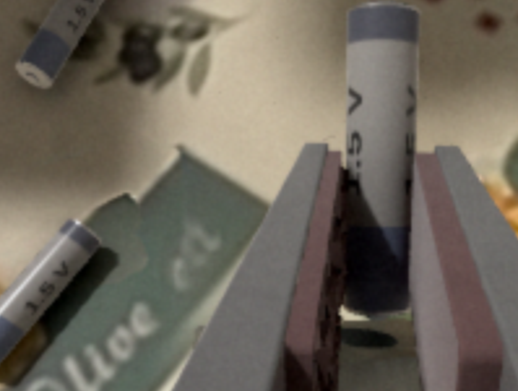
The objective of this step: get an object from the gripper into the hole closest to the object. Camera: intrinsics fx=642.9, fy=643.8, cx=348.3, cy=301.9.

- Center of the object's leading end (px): (377, 318)
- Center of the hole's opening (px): (361, 337)
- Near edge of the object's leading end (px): (376, 325)
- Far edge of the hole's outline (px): (362, 328)
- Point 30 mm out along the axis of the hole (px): (384, 137)
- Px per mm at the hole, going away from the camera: 1.7
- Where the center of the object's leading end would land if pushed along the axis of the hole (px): (374, 339)
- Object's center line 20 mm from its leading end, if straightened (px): (392, 185)

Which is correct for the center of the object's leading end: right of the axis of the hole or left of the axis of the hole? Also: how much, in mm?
2 mm right

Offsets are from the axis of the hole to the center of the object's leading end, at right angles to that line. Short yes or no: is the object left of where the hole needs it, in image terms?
No

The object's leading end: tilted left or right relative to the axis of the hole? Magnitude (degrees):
5 degrees right

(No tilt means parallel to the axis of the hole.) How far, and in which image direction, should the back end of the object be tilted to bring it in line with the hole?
5° to the right
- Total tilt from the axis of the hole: 5 degrees
